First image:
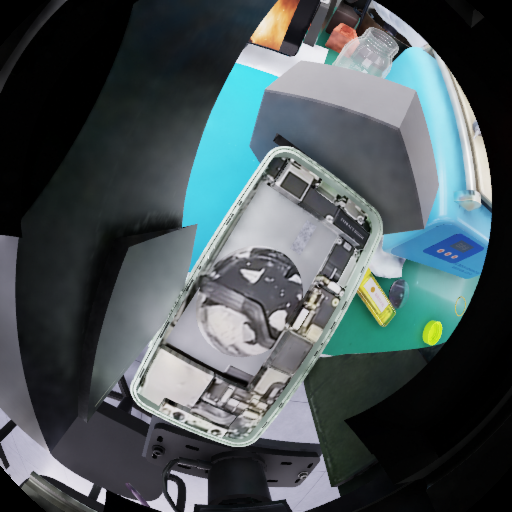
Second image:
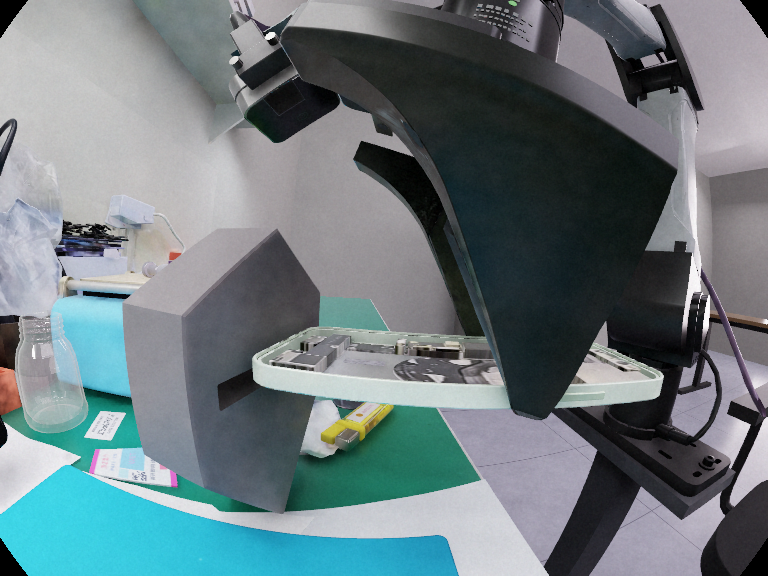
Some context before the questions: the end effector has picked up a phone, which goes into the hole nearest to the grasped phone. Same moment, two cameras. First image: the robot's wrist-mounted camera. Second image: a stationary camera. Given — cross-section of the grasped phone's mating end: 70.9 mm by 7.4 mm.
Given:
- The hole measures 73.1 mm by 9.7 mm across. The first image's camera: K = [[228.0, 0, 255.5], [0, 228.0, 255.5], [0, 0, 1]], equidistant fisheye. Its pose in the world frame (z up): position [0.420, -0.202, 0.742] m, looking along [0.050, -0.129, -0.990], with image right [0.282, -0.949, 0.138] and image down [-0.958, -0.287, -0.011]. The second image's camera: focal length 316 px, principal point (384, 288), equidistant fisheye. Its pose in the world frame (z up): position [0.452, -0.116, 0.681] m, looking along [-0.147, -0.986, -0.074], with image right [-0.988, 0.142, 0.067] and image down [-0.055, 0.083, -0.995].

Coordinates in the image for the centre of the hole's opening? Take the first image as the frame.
(328, 178)
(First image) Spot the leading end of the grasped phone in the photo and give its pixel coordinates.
(336, 181)
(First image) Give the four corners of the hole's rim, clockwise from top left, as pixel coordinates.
(276, 132), (379, 219), (369, 221), (272, 141)
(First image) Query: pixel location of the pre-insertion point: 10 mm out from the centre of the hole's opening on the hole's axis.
(319, 191)
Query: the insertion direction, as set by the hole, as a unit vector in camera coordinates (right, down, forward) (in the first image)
[0.58, -0.81, 0.09]
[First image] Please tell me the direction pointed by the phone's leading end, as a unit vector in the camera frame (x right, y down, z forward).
[0.52, -0.85, 0.10]
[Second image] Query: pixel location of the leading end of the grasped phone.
(284, 347)
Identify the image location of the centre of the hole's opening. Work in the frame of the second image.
(273, 368)
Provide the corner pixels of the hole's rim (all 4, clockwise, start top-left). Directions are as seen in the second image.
(217, 385), (309, 340), (308, 357), (219, 411)
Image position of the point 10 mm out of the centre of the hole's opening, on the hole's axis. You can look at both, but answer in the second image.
(294, 372)
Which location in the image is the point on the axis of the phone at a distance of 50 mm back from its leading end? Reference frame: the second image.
(405, 359)
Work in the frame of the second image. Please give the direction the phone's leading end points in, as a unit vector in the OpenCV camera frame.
[-0.99, -0.06, 0.12]
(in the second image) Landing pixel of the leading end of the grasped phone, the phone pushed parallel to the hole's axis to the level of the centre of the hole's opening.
(276, 346)
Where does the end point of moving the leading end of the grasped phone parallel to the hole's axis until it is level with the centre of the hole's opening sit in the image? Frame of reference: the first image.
(340, 176)
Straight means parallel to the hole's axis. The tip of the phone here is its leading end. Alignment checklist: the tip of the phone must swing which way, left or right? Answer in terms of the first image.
right
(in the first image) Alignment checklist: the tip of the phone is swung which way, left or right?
left
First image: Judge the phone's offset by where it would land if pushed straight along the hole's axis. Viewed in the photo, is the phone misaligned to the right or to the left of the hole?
Right
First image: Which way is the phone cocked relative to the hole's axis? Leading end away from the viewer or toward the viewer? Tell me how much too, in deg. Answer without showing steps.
0°
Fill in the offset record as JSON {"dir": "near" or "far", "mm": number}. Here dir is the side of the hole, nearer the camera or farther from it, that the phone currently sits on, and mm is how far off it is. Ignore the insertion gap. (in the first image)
{"dir": "near", "mm": 8}
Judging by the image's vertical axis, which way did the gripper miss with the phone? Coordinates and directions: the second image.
Up
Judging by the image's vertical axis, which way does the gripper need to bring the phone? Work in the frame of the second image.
Down
